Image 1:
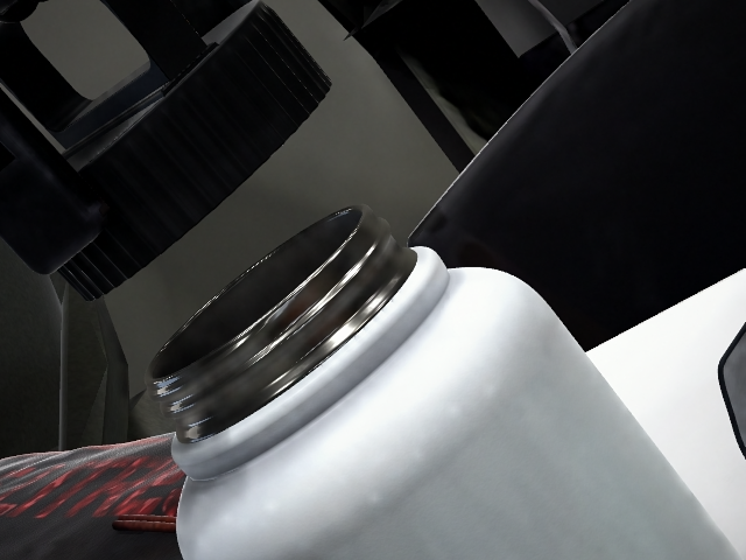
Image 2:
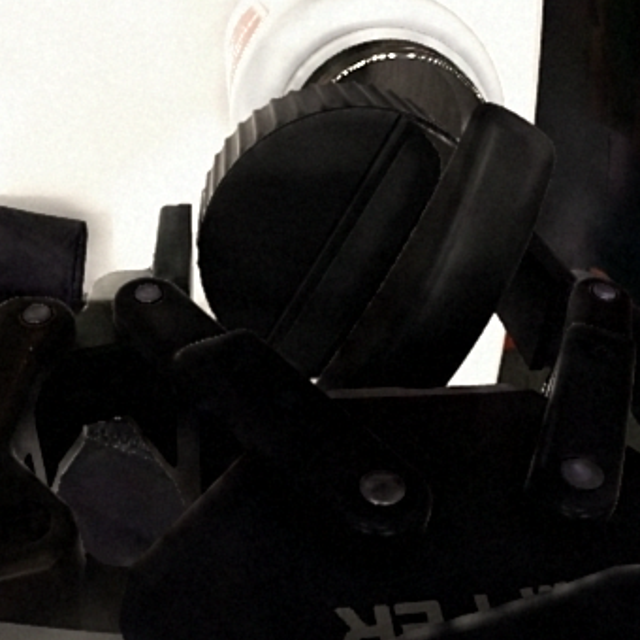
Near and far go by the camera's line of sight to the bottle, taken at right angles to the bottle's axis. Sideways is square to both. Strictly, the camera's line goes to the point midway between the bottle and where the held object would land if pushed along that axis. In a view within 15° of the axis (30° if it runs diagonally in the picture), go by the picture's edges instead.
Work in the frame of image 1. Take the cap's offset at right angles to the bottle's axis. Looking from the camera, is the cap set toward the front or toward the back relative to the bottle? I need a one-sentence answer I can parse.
It is set toward the back.

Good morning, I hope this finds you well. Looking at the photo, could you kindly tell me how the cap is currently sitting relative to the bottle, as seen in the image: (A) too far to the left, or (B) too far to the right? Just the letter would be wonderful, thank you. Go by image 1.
B

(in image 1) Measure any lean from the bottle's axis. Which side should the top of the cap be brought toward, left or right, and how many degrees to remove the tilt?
Right, 4°

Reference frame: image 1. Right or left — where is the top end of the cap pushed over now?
It is pushed over to the left.
